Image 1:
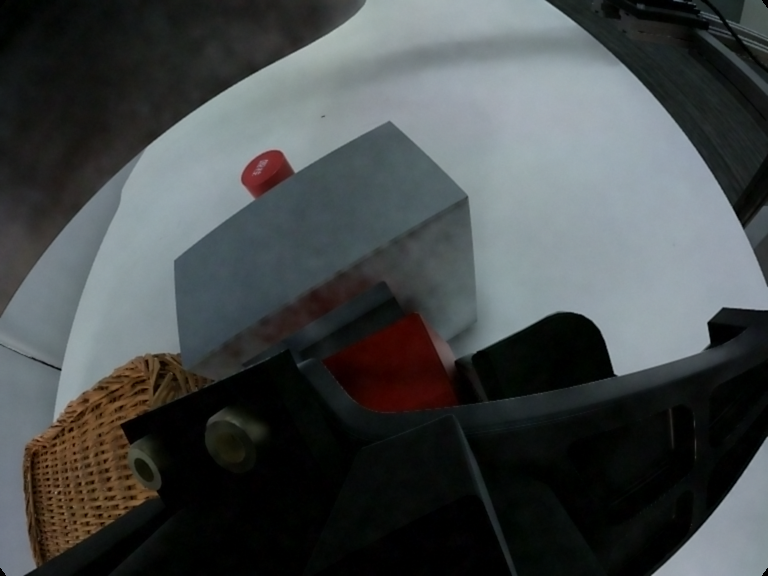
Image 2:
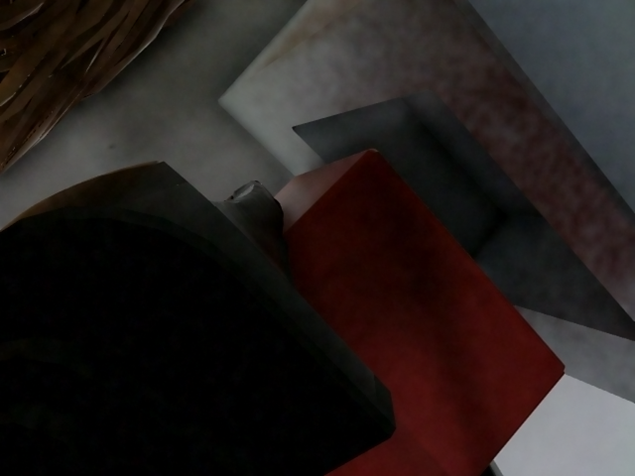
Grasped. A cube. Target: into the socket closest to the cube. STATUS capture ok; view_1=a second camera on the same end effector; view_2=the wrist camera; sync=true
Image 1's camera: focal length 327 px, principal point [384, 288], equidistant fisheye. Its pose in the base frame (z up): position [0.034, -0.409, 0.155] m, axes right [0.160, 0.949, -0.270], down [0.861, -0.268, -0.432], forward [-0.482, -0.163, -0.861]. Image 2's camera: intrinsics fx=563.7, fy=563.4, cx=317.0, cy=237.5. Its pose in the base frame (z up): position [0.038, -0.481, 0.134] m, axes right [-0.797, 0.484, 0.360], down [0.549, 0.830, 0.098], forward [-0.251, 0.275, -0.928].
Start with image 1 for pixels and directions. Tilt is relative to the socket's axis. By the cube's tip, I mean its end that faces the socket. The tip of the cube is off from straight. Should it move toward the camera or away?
away
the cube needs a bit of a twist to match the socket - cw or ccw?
cw
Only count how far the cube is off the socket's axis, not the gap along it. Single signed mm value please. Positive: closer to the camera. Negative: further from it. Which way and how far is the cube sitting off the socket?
-13.9
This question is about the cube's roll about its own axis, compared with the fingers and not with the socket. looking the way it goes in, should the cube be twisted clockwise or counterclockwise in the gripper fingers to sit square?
clockwise
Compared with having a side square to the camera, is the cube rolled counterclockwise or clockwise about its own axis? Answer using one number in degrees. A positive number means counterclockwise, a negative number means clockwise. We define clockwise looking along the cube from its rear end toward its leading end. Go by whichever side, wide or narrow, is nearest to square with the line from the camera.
18
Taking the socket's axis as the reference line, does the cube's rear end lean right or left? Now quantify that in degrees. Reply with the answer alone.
left, 5°
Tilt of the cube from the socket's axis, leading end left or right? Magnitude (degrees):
right, 5°
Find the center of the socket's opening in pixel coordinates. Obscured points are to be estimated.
[341, 349]
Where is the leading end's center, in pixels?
[377, 359]
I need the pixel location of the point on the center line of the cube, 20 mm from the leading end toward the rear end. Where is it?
[396, 407]
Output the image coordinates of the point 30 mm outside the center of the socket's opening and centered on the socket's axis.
[377, 427]
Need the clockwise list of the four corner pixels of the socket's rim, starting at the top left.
[239, 365], [384, 279], [417, 335], [314, 392]
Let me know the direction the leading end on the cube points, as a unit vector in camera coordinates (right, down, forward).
[-0.35, -0.80, 0.49]
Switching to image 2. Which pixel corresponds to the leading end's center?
[411, 255]
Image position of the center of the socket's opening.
[444, 220]
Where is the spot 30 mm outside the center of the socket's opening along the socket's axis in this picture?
[333, 363]
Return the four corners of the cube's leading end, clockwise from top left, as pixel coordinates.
[296, 173], [375, 143], [572, 370], [432, 321]
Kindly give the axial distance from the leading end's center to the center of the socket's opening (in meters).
0.0040 m
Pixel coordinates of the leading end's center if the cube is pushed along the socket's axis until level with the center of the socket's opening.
[423, 239]
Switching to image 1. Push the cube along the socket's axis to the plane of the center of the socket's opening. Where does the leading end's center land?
[373, 350]
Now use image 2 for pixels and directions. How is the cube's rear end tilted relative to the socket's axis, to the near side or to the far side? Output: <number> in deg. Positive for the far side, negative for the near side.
-2
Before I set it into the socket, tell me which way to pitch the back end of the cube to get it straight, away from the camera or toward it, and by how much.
Away from the camera by 2°
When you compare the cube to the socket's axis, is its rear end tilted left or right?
left
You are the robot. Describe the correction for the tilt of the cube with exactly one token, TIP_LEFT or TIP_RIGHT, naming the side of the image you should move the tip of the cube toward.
TIP_LEFT
